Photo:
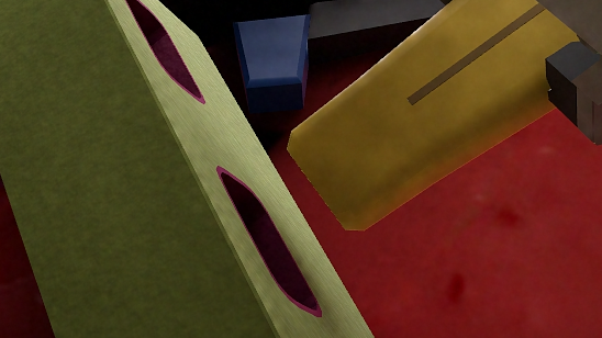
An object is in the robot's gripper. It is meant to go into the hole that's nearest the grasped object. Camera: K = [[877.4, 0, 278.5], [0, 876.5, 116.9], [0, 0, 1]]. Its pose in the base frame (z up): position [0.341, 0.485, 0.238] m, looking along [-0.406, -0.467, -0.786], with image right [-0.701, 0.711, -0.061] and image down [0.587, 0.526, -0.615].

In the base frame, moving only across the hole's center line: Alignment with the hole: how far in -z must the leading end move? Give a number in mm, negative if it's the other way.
-10.3
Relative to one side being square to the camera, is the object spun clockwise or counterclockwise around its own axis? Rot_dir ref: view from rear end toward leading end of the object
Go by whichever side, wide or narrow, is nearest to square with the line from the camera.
clockwise
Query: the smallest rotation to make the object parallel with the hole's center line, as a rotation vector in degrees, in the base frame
[1, 9, -3]
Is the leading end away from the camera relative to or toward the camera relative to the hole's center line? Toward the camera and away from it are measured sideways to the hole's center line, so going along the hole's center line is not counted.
away
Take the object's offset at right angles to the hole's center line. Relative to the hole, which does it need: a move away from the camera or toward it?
toward
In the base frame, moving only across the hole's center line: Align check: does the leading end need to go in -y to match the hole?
no
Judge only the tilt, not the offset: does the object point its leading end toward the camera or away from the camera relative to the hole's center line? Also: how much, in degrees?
toward, 9°
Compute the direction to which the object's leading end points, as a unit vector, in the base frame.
[0.92, -0.26, -0.29]
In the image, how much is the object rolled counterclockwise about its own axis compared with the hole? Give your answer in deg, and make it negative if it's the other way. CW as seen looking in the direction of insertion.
7
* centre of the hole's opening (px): (268, 239)
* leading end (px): (315, 189)
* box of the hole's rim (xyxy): [221, 173, 316, 309]
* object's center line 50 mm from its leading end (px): (495, 60)
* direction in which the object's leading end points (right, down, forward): [-0.81, 0.58, -0.02]
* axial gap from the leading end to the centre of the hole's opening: 12.1 mm
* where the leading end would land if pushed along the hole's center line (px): (272, 220)
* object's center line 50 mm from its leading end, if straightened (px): (498, 53)
